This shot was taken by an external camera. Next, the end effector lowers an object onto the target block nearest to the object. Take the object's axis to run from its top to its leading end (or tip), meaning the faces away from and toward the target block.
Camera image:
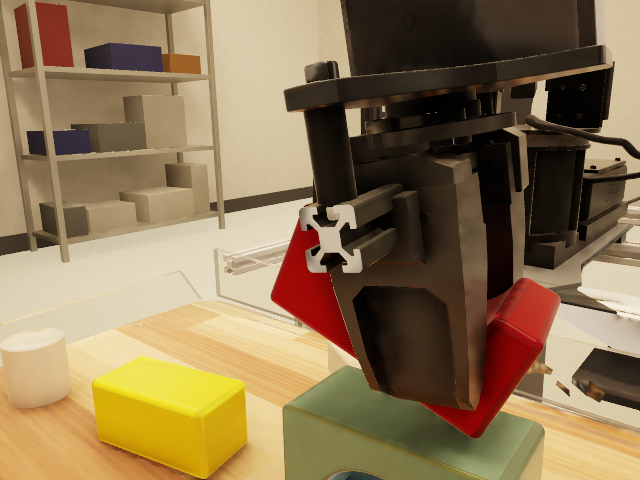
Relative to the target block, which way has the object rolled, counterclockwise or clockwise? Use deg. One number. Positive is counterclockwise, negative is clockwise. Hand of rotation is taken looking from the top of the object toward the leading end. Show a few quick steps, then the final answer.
Across its leading end, its midline runs from (297, 282) to (491, 410)
Matched to the target block, that would run from (304, 278) to (487, 418)
So it's rolled about 7° counterclockwise
Answer: 7
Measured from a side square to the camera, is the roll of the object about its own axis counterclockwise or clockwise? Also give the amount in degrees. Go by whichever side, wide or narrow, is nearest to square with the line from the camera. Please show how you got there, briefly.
Across its leading end, its midline runs from (297, 282) to (491, 410)
Square to the camera, that would run from (288, 288) to (494, 399)
So it's rolled about 9° clockwise
Answer: Clockwise, 9°
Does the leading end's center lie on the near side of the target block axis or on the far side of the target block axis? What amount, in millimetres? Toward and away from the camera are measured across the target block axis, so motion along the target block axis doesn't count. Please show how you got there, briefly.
Leading end at (387, 341), target block at (407, 412)
Gap along the axis ≈ 17.2 mm
Pushed straight on, it lands at (387, 402)
Its miss has a component of 9.5 px to the far side
Scale that way ≈ 2.0 px/mm
Offset = 9.5 / 2.0 = 4.8 mm
Answer: Far side, 4.8 mm
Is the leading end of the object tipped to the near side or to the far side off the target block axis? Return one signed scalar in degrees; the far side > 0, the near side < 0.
13
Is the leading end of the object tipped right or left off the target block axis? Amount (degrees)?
Left, 22°
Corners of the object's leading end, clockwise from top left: (265, 300), (323, 266), (504, 381), (476, 445)
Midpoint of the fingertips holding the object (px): (454, 357)
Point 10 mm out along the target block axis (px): (407, 376)
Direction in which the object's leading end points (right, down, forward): [-0.32, 0.83, 0.45]
